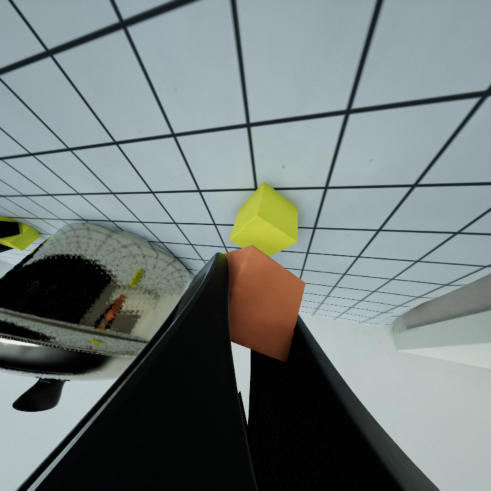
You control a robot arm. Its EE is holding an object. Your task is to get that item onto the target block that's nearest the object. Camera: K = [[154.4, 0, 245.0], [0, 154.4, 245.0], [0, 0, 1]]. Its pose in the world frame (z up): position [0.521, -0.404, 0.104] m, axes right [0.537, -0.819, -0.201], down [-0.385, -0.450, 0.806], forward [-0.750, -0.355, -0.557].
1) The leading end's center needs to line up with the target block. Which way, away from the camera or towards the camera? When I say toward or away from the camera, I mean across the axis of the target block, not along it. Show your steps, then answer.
Leading end at (258, 267), target block at (261, 241)
Gap along the axis ≈ 26.1 mm
Pushed straight on, it lands at (265, 229)
Its miss has a component of 12.6 px towards the camera
Scale that way ≈ 0.97 px/mm
Offset = 12.6 / 0.97 = 13.0 mm
So: away

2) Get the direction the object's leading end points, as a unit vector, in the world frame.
[0.21, -0.09, -0.97]

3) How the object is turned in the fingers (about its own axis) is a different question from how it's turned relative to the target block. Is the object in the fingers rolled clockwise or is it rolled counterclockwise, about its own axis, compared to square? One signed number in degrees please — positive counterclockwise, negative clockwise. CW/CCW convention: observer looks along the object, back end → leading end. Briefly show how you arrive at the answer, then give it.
Across its leading end, its midline runs from (232, 249) to (281, 282)
Square in the fingers, that would run from (232, 249) to (281, 282)
So it's rolled about 0°
So: 0

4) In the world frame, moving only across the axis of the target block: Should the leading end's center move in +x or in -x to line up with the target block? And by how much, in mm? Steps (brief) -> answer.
Move right ≈ -1.4 mm, along [0.53, -0.85, 0.00]
Move away from the camera ≈ 13.0 mm, along [-0.85, -0.53, 0.00]
x: -1.4 × 0.53 + 13.0 × -0.85 = -11.8 mm
So: -x, 11.8 mm

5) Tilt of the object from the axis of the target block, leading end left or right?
right

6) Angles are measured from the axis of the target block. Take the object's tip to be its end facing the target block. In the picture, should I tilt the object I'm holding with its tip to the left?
Yes

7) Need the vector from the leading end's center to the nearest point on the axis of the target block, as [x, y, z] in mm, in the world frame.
[-11.7, -5.8, 0.0]

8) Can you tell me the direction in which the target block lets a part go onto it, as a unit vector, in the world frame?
[0.00, 0.00, -1.00]

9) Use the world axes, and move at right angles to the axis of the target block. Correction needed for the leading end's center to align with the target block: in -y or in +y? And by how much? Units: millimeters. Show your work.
Move right ≈ -1.4 mm, along [0.53, -0.85, 0.00]
Move away from the camera ≈ 13.0 mm, along [-0.85, -0.53, 0.00]
y: -1.4 × -0.85 + 13.0 × -0.53 = -5.7 mm
So: -y, 5.7 mm

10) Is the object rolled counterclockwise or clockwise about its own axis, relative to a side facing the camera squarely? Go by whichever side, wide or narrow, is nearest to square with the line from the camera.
clockwise

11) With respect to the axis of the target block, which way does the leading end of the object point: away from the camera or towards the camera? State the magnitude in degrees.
towards, 8°

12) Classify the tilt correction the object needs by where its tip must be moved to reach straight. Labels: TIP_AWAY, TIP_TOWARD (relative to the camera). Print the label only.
TIP_AWAY
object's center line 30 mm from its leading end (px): (235, 327)
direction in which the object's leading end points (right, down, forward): [0.38, -0.83, 0.41]
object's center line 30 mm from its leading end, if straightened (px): (247, 331)
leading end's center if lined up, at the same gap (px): (254, 276)
